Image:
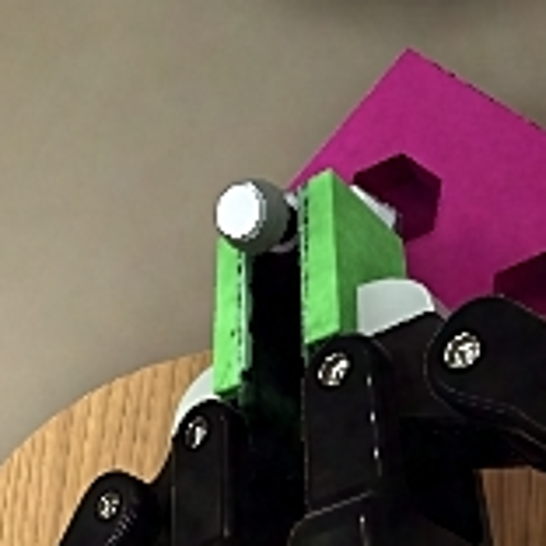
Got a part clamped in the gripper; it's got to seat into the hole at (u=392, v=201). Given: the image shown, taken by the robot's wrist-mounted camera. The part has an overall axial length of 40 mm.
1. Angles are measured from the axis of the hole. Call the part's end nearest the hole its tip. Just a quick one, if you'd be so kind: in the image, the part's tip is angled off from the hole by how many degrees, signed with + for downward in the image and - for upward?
-11°
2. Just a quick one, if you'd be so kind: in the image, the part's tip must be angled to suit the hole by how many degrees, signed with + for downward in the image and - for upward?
+11°
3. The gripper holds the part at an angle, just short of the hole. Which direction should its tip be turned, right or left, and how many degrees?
Left, 12 degrees
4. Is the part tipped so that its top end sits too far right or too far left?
left
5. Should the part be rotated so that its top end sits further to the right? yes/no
yes
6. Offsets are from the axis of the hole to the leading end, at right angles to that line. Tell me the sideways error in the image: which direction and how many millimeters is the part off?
Left, 3 mm
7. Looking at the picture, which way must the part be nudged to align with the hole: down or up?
Up
